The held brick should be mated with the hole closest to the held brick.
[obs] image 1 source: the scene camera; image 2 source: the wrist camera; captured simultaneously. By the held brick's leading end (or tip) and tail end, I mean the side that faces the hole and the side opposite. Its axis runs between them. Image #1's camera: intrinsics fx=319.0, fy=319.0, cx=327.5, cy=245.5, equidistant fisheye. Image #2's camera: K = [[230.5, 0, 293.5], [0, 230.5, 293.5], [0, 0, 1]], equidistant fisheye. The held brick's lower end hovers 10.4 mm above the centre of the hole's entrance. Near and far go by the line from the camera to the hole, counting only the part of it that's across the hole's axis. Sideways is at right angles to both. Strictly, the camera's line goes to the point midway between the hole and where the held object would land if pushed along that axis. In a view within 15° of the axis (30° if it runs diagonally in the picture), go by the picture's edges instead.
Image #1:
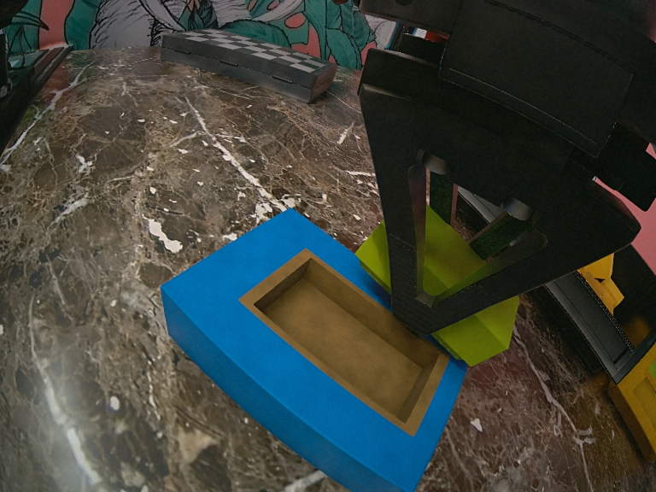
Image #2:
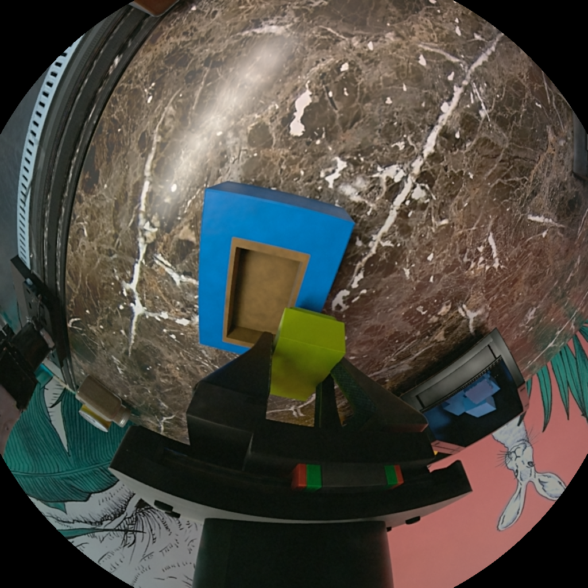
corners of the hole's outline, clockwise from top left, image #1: (252, 304), (311, 257), (439, 354), (405, 424)
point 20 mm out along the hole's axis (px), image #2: (252, 327)
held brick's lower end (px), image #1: (422, 295)
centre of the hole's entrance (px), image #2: (258, 305)
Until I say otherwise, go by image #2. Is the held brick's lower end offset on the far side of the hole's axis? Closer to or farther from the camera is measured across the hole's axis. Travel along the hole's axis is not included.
yes
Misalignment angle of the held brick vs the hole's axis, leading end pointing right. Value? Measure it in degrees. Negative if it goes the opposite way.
+3
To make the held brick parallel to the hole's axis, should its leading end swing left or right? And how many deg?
3° left
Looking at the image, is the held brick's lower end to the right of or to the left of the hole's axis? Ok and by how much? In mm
27.5 mm right
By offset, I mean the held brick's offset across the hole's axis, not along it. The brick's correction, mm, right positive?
-27.5 mm
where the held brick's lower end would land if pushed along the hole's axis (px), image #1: (410, 309)
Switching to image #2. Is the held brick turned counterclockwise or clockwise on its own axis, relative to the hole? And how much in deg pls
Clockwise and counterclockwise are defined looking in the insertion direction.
1° clockwise
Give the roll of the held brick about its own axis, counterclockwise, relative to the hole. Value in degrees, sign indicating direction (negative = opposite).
-1
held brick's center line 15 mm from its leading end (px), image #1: (446, 277)
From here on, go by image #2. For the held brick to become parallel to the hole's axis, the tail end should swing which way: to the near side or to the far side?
near side
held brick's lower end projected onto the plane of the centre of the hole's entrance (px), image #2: (299, 331)
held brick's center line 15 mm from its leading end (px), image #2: (296, 363)
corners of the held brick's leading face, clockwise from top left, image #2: (290, 304), (338, 317), (306, 369), (270, 360)
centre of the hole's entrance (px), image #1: (353, 333)
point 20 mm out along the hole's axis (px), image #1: (376, 304)
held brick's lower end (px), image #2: (299, 342)
